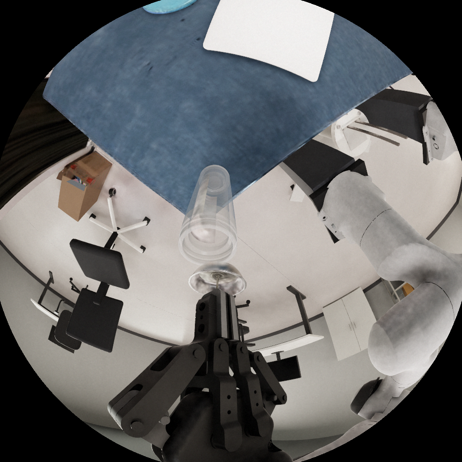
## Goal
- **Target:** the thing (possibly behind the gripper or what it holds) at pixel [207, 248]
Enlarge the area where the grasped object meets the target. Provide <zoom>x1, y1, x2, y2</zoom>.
<zoom>170, 190, 290, 310</zoom>
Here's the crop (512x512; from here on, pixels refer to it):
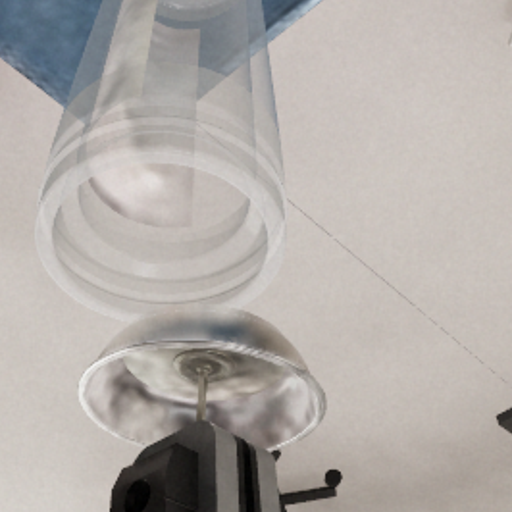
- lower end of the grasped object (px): (205,344)
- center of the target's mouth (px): (159,249)
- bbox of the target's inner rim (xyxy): [51, 164, 269, 318]
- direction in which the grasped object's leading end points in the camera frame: [0.01, -0.69, 0.73]
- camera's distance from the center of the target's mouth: 17.3 cm
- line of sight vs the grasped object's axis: 57°
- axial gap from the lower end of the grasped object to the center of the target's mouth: 34.3 mm
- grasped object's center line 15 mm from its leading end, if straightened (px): (206,408)
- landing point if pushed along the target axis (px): (204,227)
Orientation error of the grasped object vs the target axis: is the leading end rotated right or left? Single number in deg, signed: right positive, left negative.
4
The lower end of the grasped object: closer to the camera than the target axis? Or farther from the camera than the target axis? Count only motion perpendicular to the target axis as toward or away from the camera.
closer
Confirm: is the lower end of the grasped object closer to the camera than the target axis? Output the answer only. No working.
yes
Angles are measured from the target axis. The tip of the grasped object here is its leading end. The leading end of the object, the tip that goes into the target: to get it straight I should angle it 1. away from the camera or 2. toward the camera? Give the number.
1
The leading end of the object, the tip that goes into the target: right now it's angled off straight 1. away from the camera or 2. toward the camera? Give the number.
2
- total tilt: 5°
